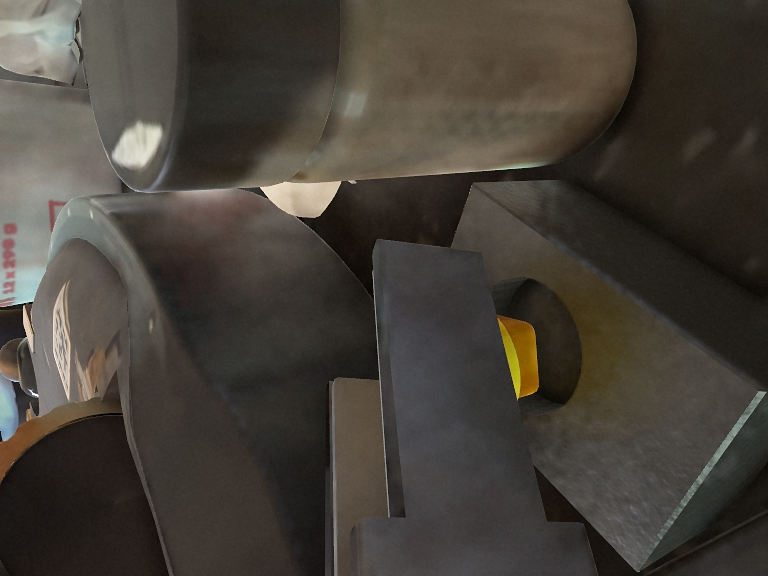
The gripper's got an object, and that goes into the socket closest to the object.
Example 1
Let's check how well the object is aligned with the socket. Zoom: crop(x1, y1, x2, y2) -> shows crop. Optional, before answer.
crop(390, 270, 650, 530)
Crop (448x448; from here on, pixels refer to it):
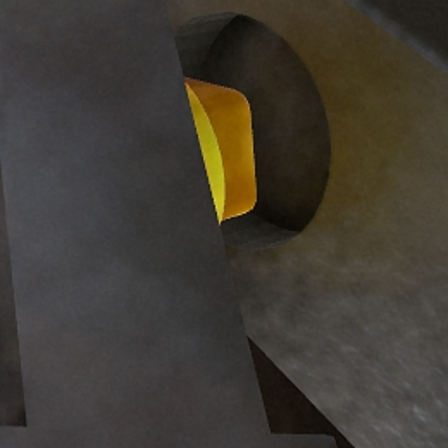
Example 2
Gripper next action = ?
Tilt the object's rear end 11 degrees closer to the camera, pivoting on its leading end. Then guide it straight in.
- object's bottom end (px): [215, 141]
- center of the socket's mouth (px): [230, 131]
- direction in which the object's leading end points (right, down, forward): [0.88, -0.18, 0.43]
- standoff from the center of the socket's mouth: 2.5 mm
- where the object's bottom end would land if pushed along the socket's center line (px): [229, 137]
